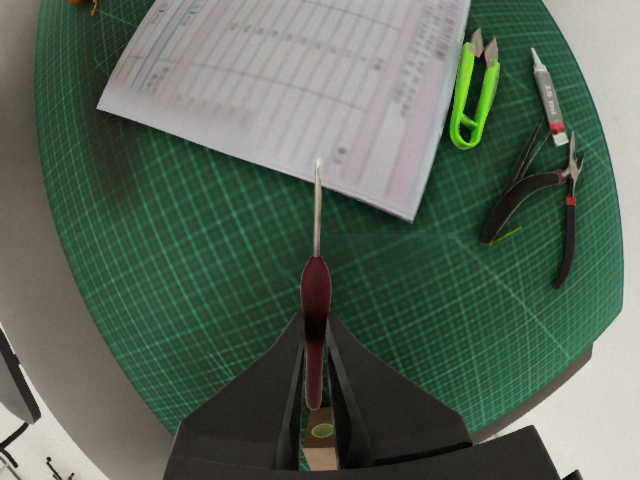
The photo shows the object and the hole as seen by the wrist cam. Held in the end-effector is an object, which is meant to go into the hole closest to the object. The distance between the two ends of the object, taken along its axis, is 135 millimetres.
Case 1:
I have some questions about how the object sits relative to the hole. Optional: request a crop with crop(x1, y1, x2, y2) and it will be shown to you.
crop(280, 370, 380, 470)
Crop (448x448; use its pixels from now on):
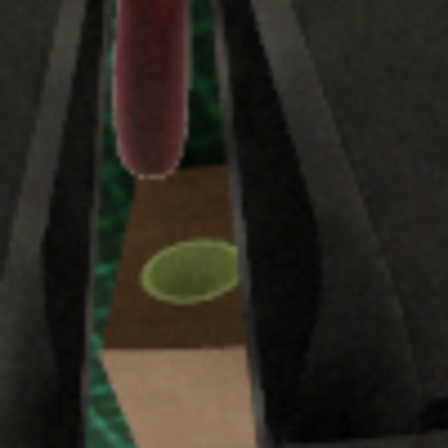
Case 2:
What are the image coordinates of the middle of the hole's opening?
[193, 270]
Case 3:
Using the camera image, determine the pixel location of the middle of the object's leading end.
[150, 166]
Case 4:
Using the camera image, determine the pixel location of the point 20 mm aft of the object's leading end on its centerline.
[152, 83]
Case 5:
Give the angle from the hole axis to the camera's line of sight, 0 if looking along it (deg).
43
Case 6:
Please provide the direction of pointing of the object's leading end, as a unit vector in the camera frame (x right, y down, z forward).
[-0.03, 0.91, 0.41]
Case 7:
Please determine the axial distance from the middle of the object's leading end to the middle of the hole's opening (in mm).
18
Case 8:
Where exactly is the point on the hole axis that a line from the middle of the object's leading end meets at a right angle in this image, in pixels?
[168, 185]
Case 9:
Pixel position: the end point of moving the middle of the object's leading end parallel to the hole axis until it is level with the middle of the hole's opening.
[176, 252]
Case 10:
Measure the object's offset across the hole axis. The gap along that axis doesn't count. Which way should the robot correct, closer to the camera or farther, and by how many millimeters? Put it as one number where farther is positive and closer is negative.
-4 mm
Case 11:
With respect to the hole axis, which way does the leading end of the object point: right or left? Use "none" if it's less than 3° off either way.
Left
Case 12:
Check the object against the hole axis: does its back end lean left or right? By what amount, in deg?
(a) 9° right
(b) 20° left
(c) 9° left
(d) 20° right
a
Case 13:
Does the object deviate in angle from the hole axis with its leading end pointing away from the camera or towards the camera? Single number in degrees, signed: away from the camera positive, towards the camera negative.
18
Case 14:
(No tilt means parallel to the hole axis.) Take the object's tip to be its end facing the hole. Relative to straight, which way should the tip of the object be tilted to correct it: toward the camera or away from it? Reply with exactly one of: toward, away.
toward
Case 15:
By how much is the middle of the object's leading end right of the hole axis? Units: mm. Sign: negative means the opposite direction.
-2
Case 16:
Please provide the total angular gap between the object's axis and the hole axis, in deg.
20
